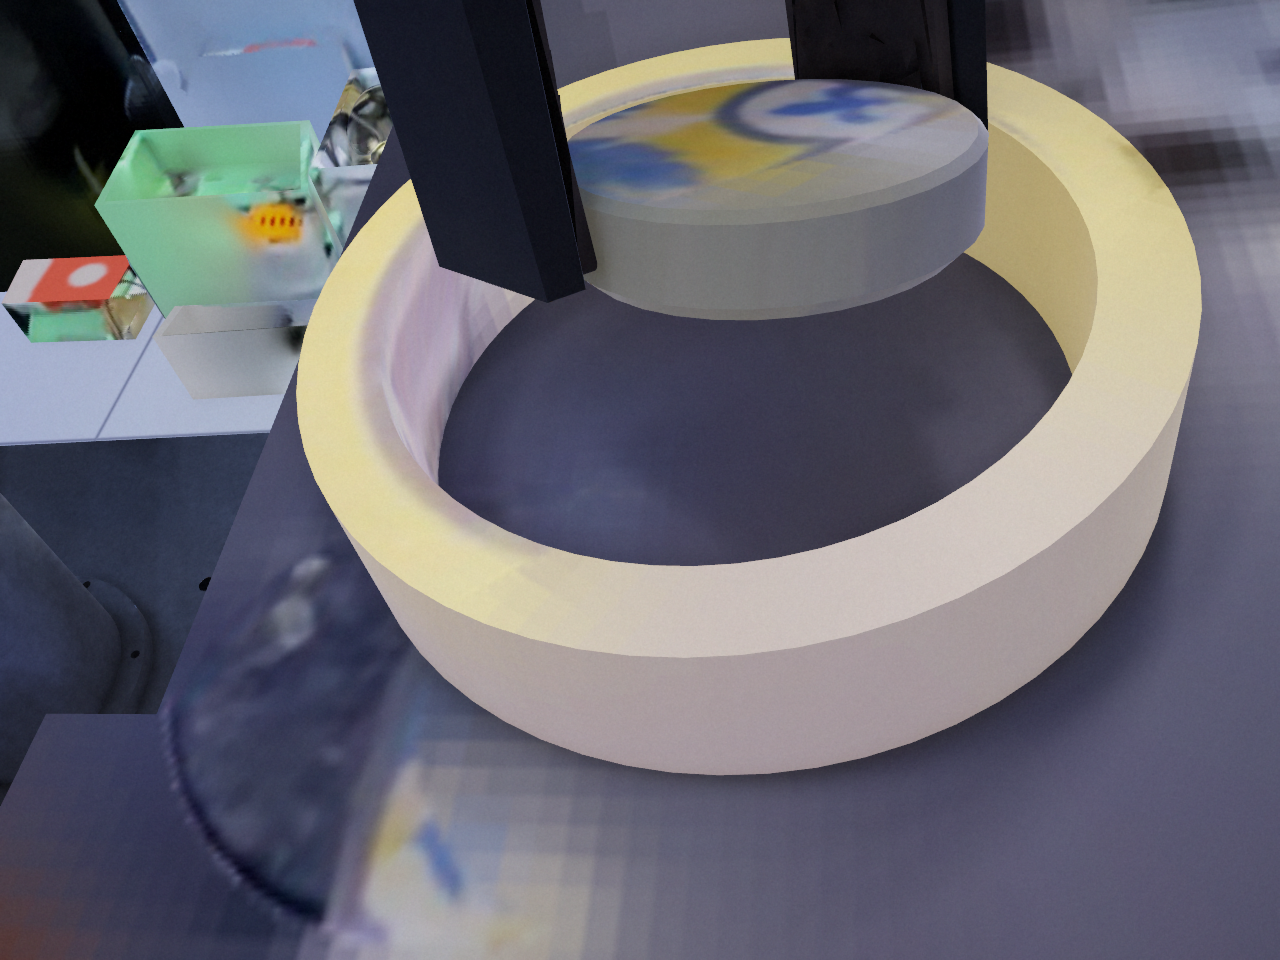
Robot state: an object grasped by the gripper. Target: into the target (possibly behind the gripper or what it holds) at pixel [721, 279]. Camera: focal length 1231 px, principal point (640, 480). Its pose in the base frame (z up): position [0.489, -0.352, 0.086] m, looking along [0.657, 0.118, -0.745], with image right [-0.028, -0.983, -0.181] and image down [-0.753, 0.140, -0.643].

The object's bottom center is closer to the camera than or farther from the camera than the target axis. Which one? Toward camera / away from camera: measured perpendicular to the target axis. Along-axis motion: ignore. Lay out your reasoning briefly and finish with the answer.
Bottom at (768, 239), target at (721, 279)
Gap along the axis ≈ 9.0 mm
Pushed straight in, it lands at (777, 302)
Its miss has a component of 32.5 px closer to the camera
Scale that way ≈ 5.83 px/mm
Offset = 32.5 / 5.83 = 5.6 mm
Answer: closer
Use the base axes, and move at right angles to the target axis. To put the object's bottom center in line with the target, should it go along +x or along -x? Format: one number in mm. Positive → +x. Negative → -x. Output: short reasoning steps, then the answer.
Move right ≈ -5.8 mm, along [0.01, -1.00, 0.00]
Move farther from the camera ≈ 5.6 mm, along [1.00, 0.01, 0.00]
x: -5.8 × 0.01 + 5.6 × 1.0 = 5.5 mm
Answer: 5.5
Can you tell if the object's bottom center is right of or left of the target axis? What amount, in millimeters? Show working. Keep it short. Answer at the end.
Bottom at (768, 239), target at (721, 279)
Gap along the axis ≈ 9.0 mm
Pushed straight in, it lands at (777, 302)
Its miss has a component of 51.5 px right
Scale that way ≈ 8.92 px/mm
Offset = 51.5 / 8.92 = 5.8 mm
Answer: right, 5.8 mm
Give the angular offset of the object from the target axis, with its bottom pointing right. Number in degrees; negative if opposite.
-5
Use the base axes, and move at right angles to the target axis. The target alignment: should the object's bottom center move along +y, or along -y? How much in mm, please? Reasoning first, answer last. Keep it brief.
Move right ≈ -5.8 mm, along [0.01, -1.00, 0.00]
Move farther from the camera ≈ 5.6 mm, along [1.00, 0.01, 0.00]
y: -5.8 × -1.0 + 5.6 × 0.01 = 5.9 mm
Answer: +y, 5.9 mm
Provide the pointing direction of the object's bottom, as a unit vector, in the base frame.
[-0.29, 0.08, -0.95]
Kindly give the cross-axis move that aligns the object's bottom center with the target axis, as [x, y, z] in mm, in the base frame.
[5.5, 5.8, 0.0]
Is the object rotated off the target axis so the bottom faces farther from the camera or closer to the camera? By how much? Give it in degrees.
closer, 17°
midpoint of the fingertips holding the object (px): (715, 196)
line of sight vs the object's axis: 69°
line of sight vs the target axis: 50°
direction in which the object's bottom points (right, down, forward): [0.10, 0.84, 0.53]
